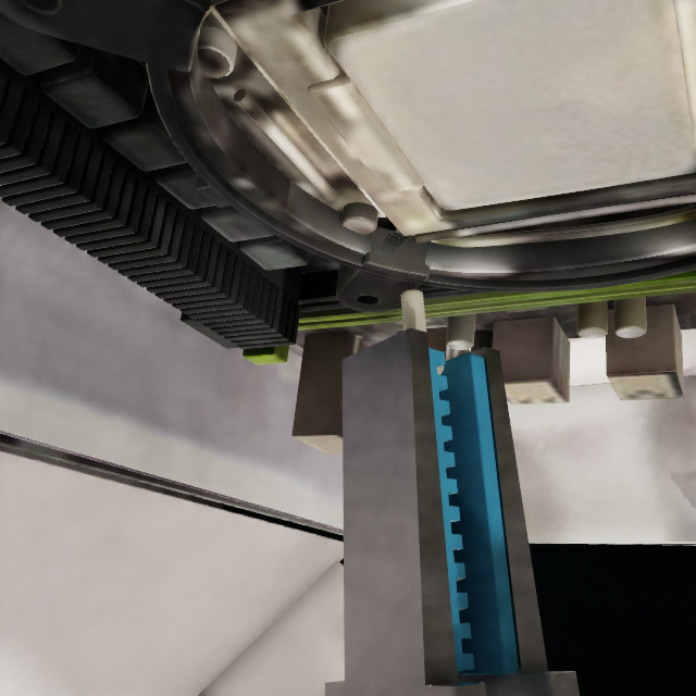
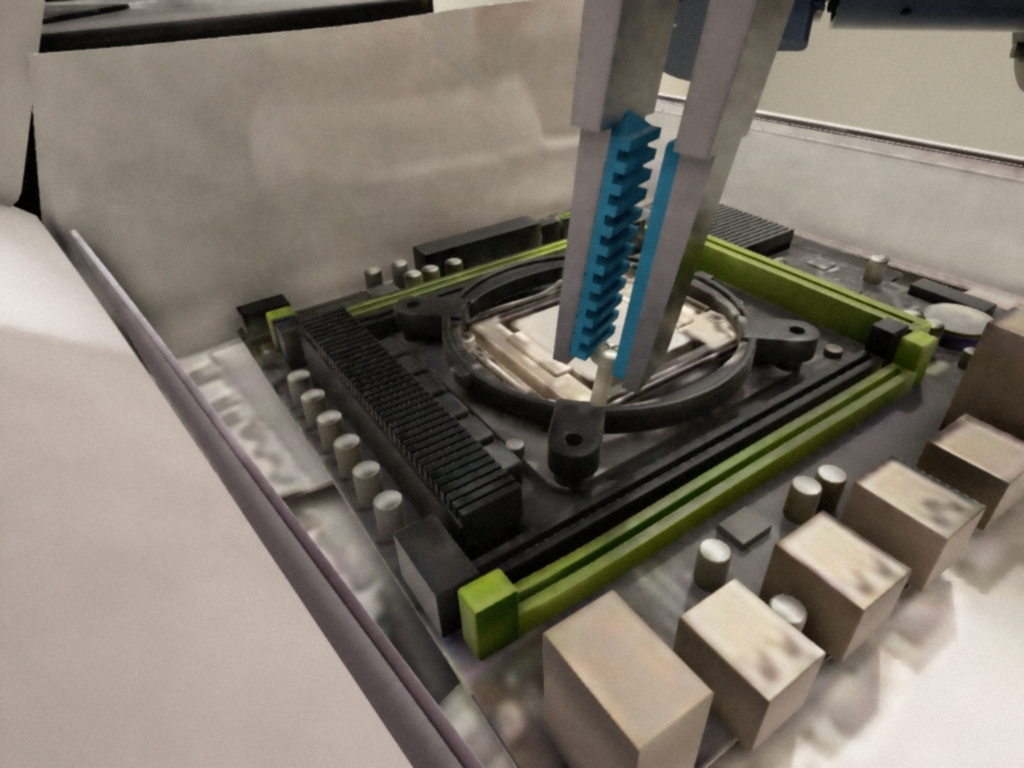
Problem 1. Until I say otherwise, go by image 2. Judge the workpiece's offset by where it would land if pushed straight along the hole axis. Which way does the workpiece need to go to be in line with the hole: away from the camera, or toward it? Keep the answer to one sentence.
It needs to go toward the camera.
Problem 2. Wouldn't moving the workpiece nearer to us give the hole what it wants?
Yes
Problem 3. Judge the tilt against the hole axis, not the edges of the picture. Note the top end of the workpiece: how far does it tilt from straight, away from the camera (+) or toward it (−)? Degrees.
3°
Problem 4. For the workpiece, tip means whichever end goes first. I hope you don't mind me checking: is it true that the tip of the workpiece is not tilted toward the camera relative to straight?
No
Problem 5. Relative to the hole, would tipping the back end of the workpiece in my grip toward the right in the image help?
No
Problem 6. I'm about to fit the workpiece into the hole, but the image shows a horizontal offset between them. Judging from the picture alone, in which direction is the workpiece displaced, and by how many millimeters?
Right, 5.0 mm.
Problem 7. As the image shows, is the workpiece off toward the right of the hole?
Yes
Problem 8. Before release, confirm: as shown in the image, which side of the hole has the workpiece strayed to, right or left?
Right
